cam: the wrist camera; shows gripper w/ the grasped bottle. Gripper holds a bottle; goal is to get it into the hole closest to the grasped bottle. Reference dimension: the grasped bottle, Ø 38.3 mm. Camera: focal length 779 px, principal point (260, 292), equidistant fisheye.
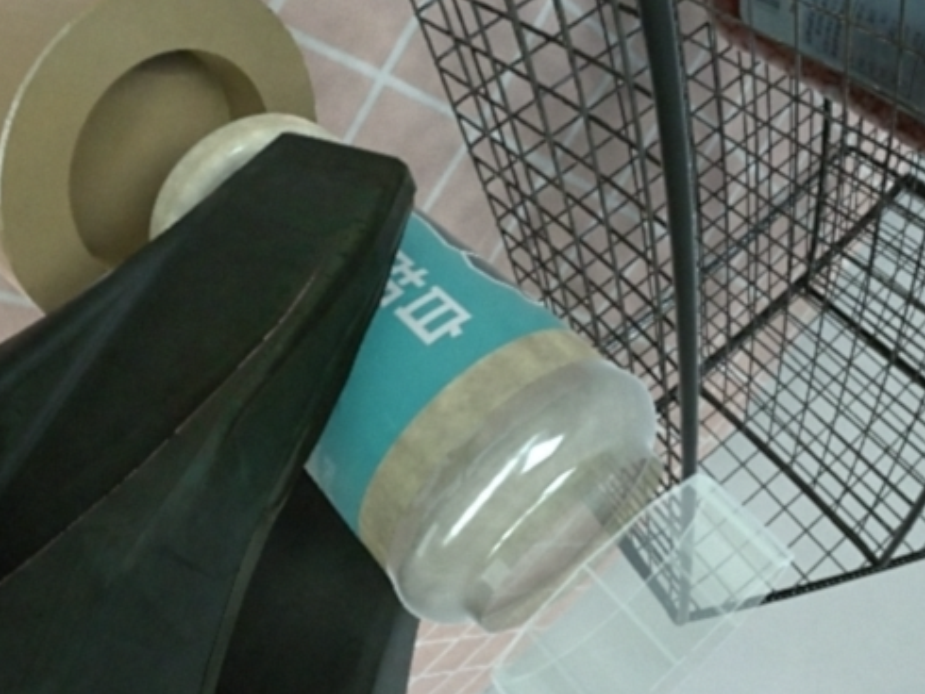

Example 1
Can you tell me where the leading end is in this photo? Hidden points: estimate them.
(247, 211)
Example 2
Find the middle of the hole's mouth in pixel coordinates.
(178, 169)
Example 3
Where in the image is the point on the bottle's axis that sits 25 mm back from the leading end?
(324, 288)
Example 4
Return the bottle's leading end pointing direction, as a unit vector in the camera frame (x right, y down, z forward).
[-0.47, -0.54, 0.70]
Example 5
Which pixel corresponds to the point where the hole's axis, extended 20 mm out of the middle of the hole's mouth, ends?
(250, 203)
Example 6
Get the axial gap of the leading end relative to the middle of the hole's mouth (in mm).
11
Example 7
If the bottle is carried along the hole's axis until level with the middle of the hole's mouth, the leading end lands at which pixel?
(210, 193)
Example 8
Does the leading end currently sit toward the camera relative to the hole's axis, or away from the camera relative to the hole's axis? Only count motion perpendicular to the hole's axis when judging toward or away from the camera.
away
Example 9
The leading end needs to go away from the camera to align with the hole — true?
no
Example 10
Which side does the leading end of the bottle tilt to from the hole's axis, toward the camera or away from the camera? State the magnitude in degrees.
5.5° away
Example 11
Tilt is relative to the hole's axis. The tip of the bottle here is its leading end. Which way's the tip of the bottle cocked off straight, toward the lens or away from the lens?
Away
